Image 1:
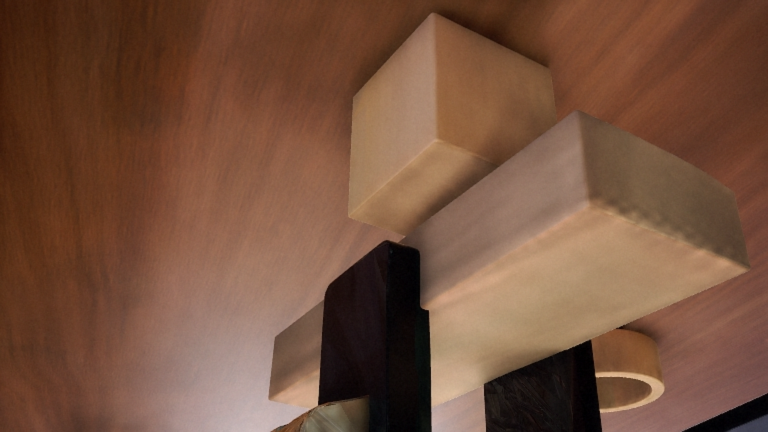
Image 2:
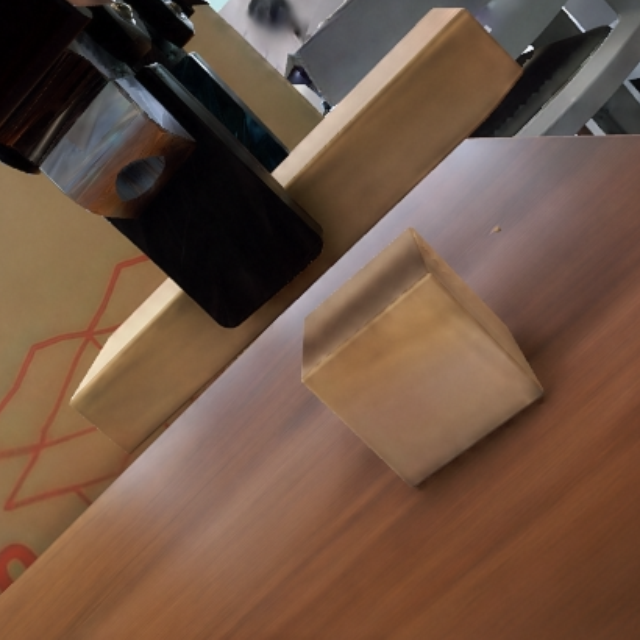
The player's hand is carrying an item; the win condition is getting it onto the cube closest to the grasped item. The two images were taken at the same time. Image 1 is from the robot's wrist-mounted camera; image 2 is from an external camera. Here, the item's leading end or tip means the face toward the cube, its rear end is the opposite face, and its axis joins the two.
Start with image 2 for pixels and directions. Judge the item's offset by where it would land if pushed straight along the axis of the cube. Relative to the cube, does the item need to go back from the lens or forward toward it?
Back from the lens, 1.6 mm.

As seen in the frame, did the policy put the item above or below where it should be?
Below

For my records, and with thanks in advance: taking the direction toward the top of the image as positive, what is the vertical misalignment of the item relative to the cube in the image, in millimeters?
-2.1 mm
